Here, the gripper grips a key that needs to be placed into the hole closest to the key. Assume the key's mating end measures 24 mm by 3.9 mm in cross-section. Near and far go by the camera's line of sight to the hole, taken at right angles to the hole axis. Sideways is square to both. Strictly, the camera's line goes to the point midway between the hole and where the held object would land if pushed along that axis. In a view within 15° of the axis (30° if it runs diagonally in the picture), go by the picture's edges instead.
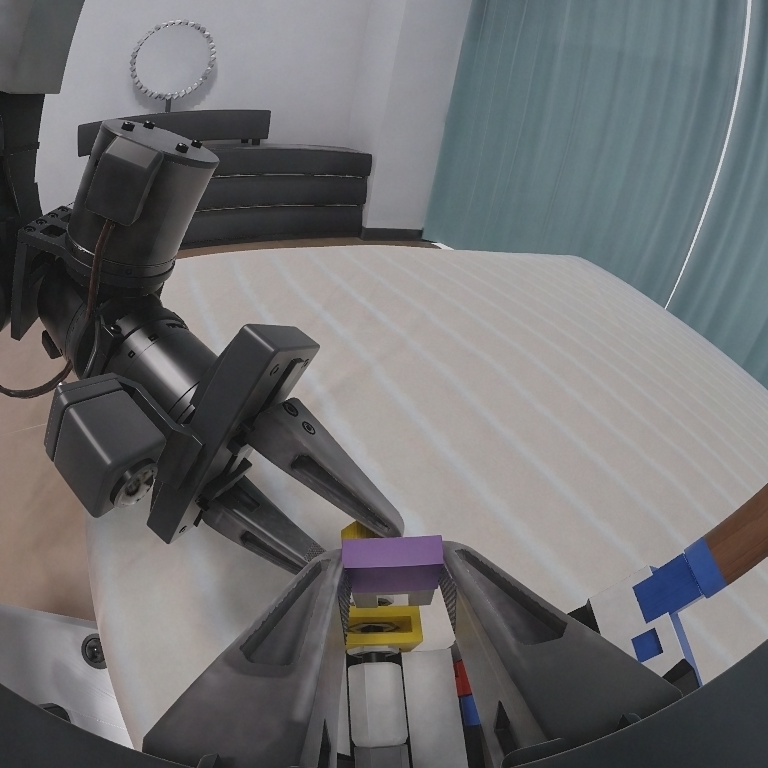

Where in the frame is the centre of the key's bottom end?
(393, 604)

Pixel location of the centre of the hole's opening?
(378, 625)

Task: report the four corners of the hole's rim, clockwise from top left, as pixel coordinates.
(343, 617), (411, 616), (412, 631), (343, 633)

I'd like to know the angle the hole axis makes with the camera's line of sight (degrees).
18 degrees

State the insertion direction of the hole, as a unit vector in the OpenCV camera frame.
[-0.17, 0.78, 0.60]

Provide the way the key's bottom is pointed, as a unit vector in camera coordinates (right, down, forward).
[0.02, 0.78, 0.63]

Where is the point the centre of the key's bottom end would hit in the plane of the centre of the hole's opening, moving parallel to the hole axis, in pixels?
(384, 617)

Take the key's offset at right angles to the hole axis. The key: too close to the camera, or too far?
Too far

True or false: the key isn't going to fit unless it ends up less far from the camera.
True

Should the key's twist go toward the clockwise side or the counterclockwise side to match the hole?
counterclockwise

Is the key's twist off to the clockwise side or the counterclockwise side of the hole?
clockwise

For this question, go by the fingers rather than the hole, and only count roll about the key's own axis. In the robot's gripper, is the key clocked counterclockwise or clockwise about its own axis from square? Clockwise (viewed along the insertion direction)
clockwise

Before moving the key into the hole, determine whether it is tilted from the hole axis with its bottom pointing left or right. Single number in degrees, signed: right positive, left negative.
9

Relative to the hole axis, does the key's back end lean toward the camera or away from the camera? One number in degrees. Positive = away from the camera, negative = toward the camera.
-7
